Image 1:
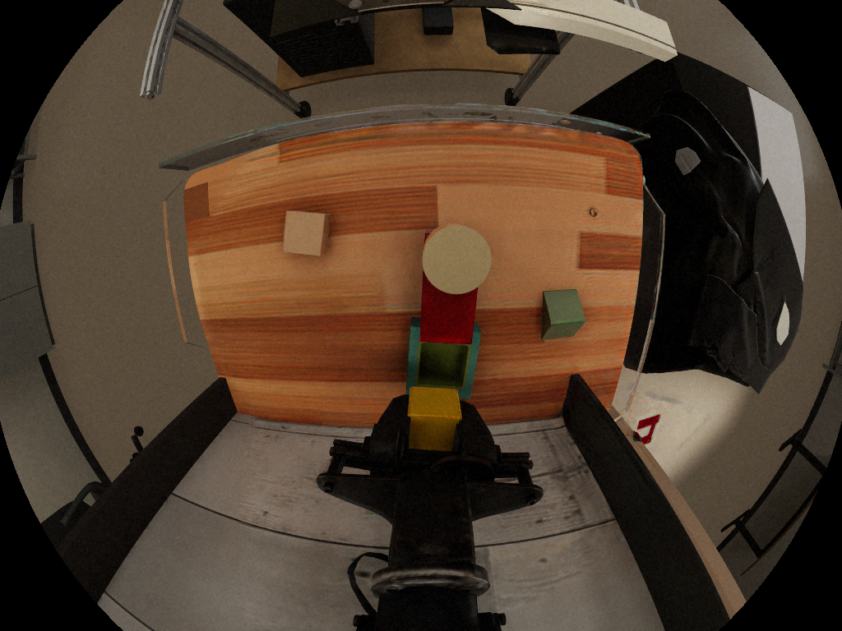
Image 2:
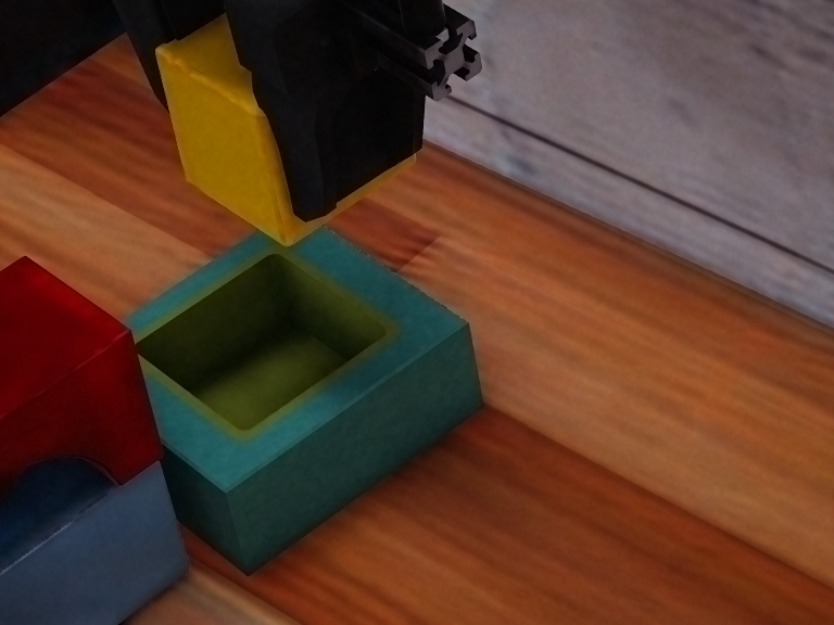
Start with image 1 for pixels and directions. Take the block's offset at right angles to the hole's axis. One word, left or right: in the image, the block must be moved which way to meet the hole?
right
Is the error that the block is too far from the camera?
Yes
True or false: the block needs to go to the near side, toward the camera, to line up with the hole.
True
